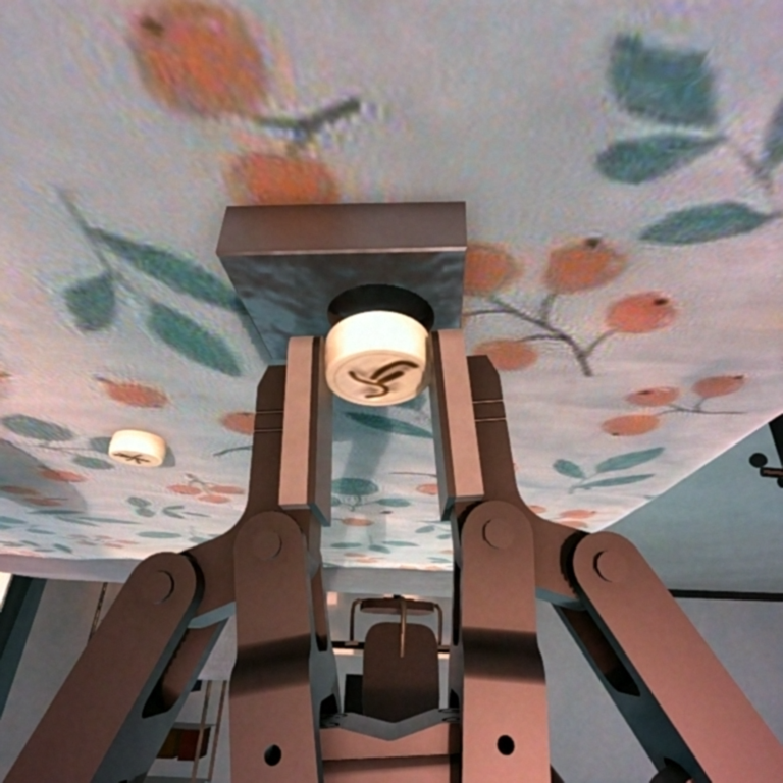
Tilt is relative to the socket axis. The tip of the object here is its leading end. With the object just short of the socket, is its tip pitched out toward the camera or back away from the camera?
Back away from the camera
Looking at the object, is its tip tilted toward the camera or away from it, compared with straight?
away
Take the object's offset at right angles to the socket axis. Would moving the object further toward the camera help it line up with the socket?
No
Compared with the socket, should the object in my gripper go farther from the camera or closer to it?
It should go farther from the camera.
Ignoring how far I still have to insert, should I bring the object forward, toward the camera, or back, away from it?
I should bring it back.
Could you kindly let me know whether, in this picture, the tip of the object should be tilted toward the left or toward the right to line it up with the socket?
The tip should be tilted toward the right.
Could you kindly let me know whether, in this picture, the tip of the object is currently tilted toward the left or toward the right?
The tip is tilted toward the left.
